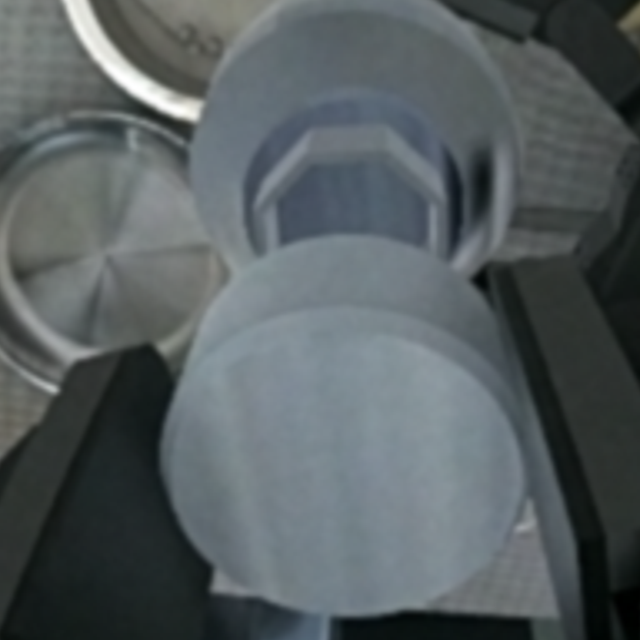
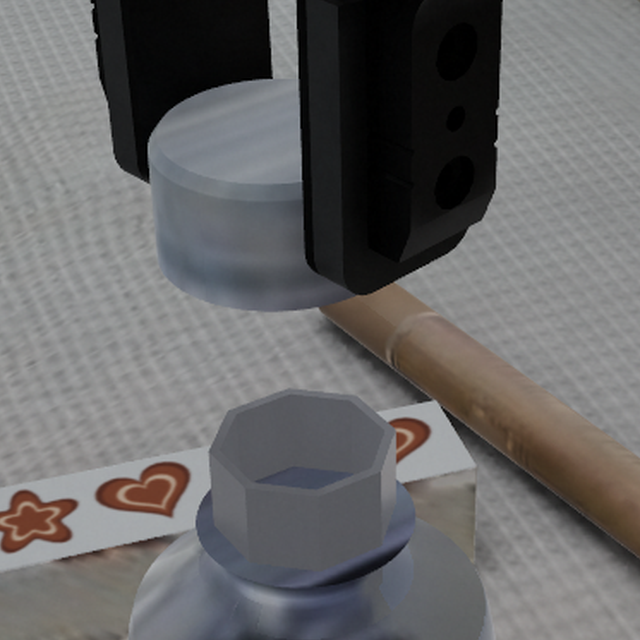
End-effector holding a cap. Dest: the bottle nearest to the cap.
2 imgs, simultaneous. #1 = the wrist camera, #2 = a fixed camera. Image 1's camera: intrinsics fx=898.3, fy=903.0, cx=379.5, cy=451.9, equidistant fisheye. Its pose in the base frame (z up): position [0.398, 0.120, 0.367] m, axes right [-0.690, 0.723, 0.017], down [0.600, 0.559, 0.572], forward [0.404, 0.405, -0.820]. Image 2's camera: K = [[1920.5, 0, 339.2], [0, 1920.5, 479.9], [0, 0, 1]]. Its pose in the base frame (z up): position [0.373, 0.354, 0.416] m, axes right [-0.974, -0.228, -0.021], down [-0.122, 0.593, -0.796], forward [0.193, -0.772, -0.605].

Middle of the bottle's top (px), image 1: (352, 243)
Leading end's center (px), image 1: (350, 386)
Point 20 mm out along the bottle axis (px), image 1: (350, 313)
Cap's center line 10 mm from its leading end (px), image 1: (347, 444)
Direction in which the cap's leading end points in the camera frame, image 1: [0.00, -0.56, 0.83]
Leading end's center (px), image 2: (279, 247)
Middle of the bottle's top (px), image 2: (302, 440)
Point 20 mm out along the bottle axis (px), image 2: (297, 317)
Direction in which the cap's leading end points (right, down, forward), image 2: [0.02, 0.81, 0.59]
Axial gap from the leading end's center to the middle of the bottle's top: 31 mm
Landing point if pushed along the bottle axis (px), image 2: (288, 446)
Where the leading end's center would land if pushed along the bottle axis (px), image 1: (353, 260)
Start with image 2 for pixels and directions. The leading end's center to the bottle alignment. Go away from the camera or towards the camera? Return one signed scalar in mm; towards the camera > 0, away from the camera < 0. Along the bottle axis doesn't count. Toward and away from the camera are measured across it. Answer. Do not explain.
-1
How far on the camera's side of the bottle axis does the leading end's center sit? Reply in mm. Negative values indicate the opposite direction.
+1
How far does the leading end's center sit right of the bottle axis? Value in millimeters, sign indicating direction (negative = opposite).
-2
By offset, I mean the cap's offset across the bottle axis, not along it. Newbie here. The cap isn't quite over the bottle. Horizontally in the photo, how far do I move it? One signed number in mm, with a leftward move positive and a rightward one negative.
-2 mm
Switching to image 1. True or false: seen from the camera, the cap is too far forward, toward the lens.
False
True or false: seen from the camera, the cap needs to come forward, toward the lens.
True
